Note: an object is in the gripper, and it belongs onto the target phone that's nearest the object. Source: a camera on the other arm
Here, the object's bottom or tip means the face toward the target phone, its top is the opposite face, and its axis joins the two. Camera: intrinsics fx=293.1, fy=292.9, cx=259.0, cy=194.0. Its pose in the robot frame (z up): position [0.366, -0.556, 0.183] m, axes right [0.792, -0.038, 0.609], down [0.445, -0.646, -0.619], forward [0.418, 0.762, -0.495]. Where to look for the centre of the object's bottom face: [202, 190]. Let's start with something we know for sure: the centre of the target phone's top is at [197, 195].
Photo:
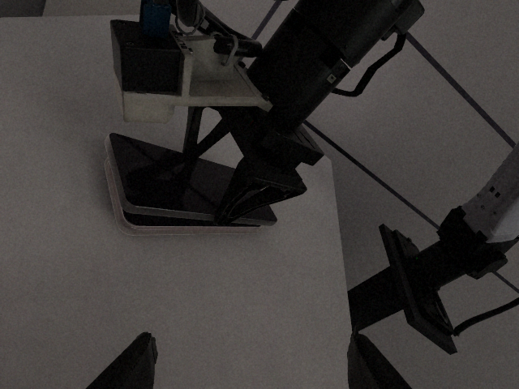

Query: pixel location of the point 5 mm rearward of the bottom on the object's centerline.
[205, 186]
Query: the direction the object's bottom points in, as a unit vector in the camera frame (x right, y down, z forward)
[-0.64, 0.64, 0.42]
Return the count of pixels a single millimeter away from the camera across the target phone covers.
0.7
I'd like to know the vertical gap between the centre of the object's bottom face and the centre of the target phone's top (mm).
8.5 mm
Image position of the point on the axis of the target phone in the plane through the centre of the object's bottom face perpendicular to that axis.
[201, 189]
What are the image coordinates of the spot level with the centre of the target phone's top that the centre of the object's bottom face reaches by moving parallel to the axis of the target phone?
[197, 195]
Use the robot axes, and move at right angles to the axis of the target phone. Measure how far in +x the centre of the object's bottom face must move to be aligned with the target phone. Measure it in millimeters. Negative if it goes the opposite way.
-0.7
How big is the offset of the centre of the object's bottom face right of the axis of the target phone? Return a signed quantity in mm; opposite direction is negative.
0.7
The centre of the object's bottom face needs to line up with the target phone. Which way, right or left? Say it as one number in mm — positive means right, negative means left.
-0.7
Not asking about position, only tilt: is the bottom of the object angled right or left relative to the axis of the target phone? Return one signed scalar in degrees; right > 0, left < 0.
-1
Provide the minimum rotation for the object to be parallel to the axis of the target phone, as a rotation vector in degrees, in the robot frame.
[4, -3, 0]
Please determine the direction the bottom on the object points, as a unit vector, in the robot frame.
[-0.05, -0.07, -1.00]
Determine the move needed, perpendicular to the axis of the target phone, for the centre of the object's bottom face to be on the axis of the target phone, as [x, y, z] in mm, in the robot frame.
[-0.7, 0.1, 0.0]
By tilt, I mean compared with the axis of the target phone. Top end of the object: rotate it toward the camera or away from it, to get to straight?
Toward
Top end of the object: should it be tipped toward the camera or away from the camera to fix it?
toward
